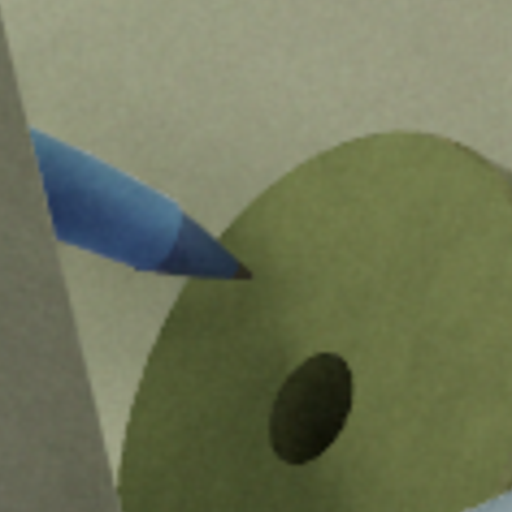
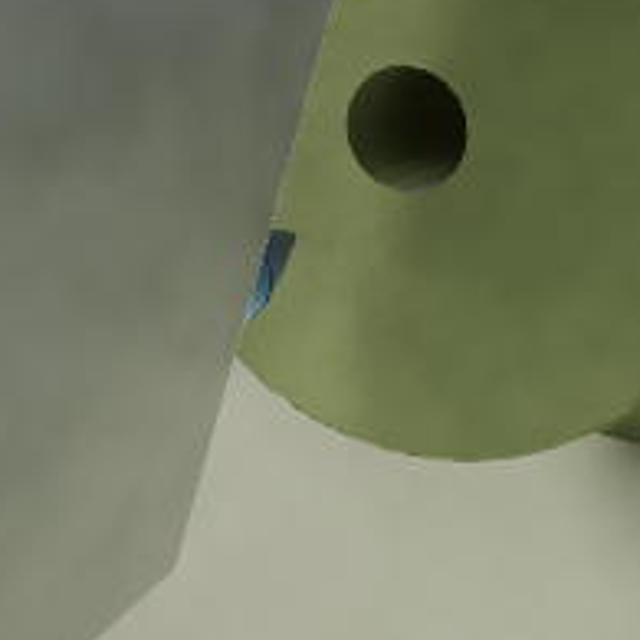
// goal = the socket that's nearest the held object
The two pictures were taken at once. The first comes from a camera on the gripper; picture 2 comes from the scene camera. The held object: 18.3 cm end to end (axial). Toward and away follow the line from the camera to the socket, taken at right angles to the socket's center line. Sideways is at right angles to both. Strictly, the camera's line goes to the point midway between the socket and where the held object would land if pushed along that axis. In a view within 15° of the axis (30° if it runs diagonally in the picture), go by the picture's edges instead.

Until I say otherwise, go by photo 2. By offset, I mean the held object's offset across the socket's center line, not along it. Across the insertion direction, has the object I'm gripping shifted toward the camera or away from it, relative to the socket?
It has shifted away from the camera.
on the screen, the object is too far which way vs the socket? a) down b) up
a
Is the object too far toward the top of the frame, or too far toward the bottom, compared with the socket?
Too far toward the bottom
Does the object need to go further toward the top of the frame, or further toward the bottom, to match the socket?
Further toward the top
